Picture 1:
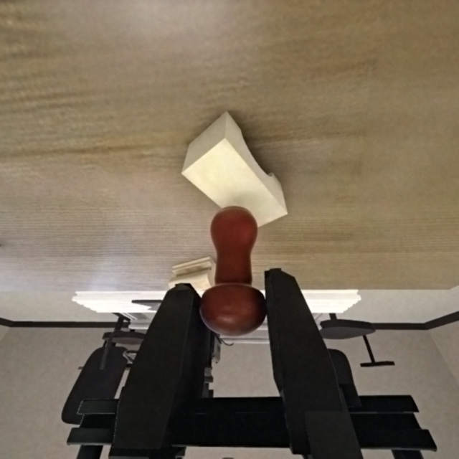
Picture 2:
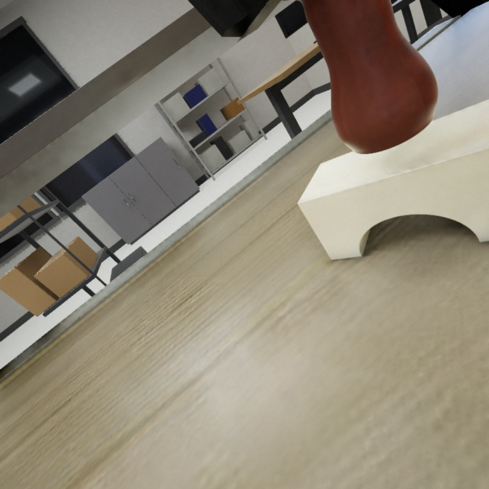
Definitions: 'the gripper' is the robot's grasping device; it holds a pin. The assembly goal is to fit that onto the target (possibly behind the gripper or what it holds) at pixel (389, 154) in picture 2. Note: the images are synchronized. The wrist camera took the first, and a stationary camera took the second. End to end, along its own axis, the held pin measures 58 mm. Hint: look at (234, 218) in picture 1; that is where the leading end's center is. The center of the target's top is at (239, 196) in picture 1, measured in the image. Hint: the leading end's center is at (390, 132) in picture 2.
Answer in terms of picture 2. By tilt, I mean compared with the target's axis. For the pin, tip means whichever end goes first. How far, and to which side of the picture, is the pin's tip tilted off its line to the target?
1.8° to the left

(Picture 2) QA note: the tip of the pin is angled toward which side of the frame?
Left

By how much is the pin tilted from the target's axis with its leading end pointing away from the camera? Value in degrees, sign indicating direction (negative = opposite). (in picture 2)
2.8

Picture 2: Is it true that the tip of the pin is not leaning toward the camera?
Yes

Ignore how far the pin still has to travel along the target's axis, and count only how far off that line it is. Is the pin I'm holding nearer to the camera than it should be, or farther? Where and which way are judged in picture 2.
It's nearer than it should be.

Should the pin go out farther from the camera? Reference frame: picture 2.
Yes

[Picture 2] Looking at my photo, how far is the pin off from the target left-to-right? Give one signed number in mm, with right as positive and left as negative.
+2.4 mm

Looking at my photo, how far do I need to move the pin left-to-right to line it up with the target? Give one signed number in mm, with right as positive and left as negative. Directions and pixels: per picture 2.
-2.4 mm

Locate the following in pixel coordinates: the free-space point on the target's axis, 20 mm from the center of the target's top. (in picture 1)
(240, 223)

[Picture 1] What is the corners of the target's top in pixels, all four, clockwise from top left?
(180, 173), (225, 137), (288, 214), (248, 232)

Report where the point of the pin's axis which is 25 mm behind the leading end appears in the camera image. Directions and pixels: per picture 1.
(233, 258)

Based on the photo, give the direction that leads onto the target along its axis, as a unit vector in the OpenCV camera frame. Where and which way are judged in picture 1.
[0.02, -0.78, 0.62]

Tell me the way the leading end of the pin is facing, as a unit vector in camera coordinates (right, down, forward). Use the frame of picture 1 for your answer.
[0.02, -0.82, 0.58]

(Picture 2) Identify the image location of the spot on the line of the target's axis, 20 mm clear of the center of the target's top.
(365, 96)

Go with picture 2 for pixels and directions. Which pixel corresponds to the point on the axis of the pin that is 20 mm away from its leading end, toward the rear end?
(365, 62)

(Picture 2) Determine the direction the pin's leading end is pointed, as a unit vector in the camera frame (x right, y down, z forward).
[0.54, 0.71, 0.45]

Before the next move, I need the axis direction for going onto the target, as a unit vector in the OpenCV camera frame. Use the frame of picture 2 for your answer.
[0.55, 0.73, 0.40]

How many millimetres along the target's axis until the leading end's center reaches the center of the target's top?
9.6 mm

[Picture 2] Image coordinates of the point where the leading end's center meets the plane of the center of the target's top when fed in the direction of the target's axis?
(401, 160)

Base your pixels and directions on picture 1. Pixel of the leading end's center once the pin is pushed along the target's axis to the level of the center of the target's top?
(234, 206)
